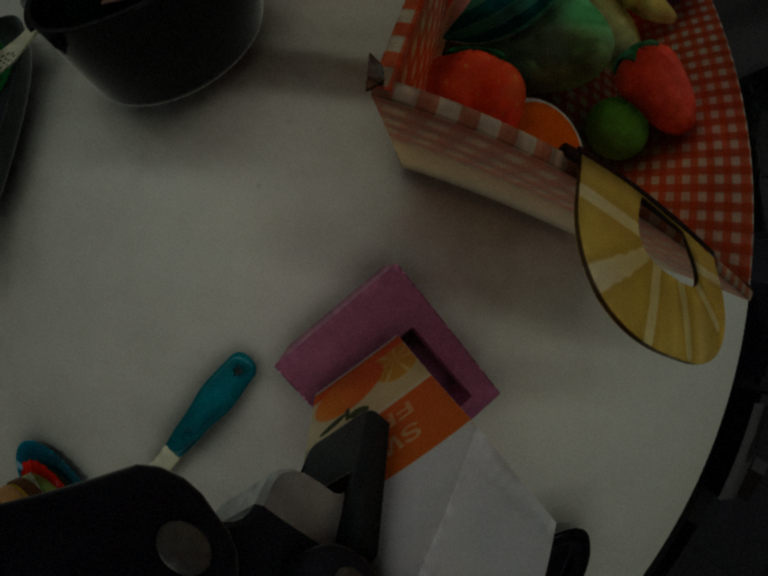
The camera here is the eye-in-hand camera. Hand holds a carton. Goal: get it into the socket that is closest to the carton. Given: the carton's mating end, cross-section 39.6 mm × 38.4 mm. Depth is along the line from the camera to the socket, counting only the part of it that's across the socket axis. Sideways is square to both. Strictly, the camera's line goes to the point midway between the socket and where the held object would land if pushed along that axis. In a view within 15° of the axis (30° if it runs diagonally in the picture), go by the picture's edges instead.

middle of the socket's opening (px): (404, 396)
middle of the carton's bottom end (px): (386, 399)
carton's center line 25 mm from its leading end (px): (397, 429)
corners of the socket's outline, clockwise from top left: (330, 393), (412, 324), (471, 396), (395, 458)
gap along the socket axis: 1.1 mm
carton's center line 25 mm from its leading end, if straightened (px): (396, 427)
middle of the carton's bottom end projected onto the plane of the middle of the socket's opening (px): (385, 398)
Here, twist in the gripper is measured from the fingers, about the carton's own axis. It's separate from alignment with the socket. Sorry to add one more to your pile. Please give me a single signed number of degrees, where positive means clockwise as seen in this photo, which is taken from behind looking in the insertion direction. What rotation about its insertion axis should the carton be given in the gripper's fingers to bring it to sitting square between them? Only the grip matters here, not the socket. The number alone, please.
-5.7
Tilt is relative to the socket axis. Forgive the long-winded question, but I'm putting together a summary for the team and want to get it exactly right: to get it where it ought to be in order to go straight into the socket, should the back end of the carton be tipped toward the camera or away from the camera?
Toward
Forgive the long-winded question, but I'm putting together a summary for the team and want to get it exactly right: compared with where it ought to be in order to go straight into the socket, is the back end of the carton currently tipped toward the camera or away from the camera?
Away
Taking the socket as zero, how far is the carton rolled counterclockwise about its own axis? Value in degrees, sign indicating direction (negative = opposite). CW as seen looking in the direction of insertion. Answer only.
-2.1
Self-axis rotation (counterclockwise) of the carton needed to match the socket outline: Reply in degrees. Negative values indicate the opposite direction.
2.1
